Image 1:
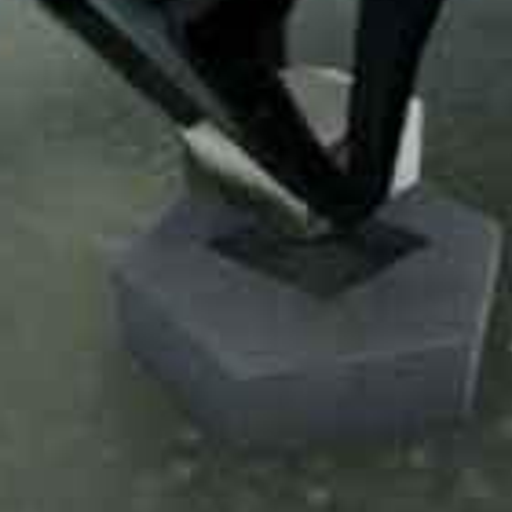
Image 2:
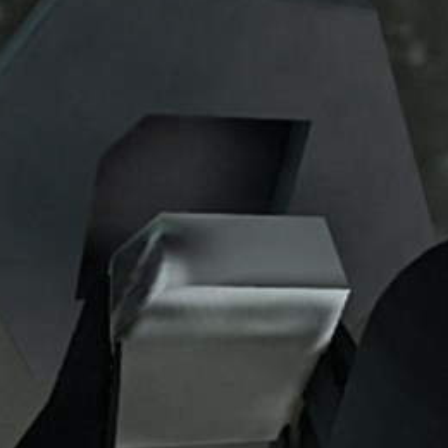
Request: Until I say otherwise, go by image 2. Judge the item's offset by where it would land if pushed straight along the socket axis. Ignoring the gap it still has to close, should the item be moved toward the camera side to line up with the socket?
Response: Yes

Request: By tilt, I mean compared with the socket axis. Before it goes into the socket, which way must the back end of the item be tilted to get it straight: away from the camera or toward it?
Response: The back end must be tilted 3° toward the camera.

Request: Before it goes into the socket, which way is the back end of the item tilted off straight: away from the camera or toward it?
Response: The back end is tilted 3° away from the camera.

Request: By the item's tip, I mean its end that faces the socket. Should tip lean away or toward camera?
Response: away
